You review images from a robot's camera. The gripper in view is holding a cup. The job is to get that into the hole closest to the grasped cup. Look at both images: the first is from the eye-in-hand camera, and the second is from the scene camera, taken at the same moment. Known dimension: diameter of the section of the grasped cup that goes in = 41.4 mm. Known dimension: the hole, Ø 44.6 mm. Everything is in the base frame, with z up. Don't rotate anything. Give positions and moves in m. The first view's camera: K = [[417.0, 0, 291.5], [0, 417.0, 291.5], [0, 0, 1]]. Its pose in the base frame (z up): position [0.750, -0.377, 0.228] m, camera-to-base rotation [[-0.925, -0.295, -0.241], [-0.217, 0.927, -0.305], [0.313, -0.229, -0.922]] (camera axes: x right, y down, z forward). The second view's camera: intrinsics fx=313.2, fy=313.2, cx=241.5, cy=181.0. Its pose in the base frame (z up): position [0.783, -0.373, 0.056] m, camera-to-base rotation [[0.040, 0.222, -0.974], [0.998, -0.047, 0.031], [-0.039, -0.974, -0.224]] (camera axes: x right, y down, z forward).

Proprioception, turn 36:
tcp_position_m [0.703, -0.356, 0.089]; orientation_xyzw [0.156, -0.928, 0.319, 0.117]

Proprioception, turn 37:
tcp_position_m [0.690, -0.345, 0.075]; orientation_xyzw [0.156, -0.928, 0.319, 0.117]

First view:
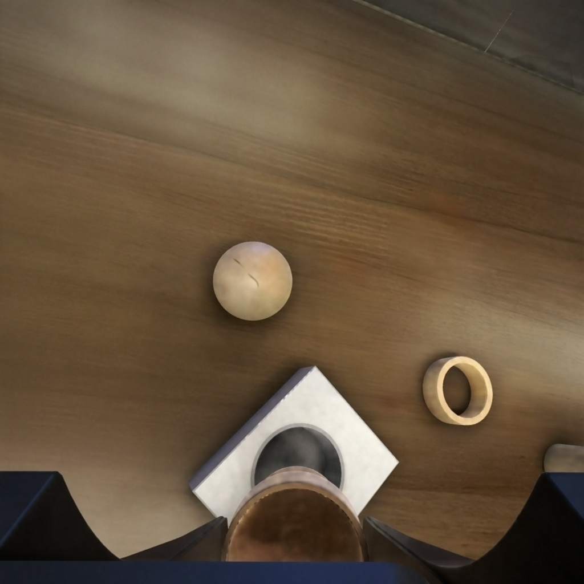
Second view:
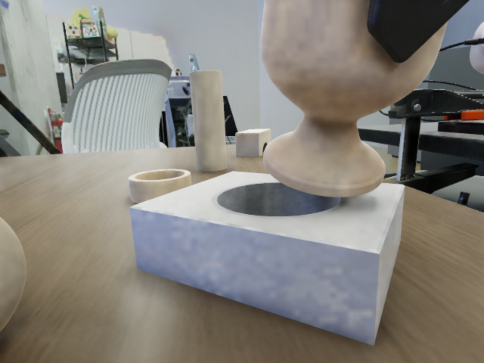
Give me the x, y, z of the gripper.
[0.690, -0.345, 0.075]
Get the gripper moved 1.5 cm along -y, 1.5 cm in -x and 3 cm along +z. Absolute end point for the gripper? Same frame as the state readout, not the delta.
[0.675, -0.360, 0.105]
